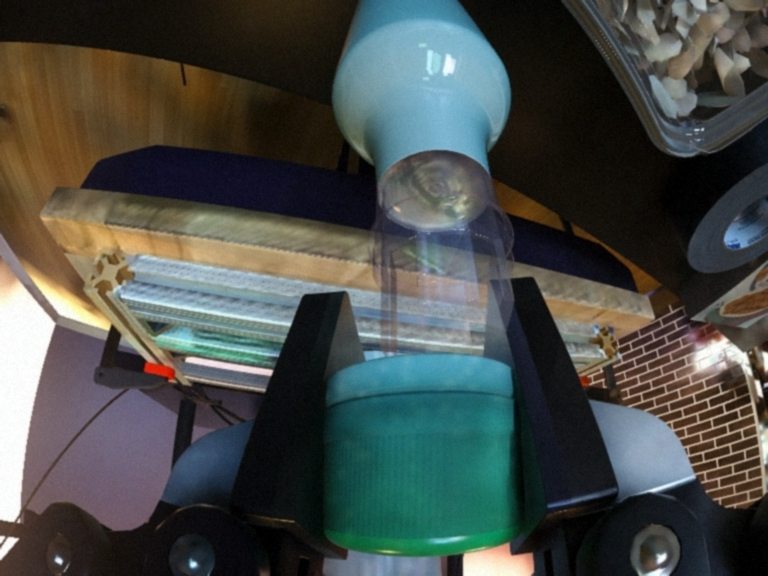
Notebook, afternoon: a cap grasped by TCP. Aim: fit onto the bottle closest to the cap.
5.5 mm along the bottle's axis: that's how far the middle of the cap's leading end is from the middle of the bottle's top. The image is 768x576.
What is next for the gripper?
Swing the cap's back end 3 degrees away from the camera, pivoting on its leading end. Move the cap 4.3 mm right and 1.7 mm away from the camera. Then guide it straight on.

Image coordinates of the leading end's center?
[422, 388]

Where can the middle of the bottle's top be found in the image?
[450, 352]

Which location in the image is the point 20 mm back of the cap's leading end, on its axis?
[424, 537]

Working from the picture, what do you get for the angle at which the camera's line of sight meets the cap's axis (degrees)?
73 degrees

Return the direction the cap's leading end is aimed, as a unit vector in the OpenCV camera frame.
[0.01, -0.83, 0.55]

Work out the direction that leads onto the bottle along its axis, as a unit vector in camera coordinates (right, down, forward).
[0.01, -0.86, 0.51]

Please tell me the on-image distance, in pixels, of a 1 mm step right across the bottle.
6.9

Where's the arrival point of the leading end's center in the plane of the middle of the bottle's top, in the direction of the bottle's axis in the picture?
[420, 350]

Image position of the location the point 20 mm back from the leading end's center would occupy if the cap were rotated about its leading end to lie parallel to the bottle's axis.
[424, 536]
